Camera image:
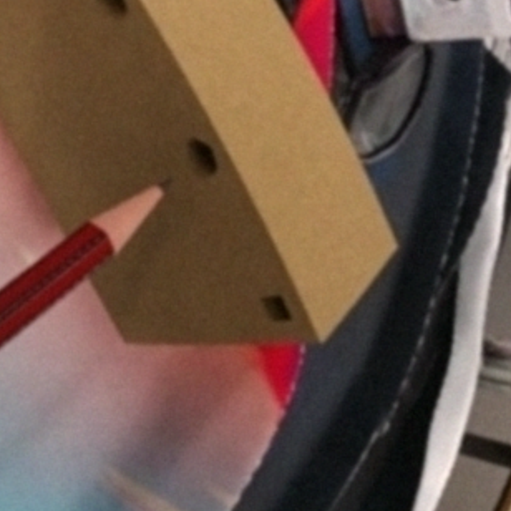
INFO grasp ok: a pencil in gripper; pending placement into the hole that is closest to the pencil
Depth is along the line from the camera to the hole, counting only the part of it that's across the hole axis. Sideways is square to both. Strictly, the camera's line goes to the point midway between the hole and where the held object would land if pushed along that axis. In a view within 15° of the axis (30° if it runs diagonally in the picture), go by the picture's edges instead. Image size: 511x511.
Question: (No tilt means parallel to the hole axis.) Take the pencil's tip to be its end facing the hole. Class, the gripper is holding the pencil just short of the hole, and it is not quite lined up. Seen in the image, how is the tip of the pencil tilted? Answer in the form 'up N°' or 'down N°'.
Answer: up 5°
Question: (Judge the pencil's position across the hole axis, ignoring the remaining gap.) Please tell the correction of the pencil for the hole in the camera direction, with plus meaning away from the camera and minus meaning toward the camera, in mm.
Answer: -2.2 mm
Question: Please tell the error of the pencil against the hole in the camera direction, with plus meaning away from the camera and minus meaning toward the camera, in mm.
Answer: +2.2 mm
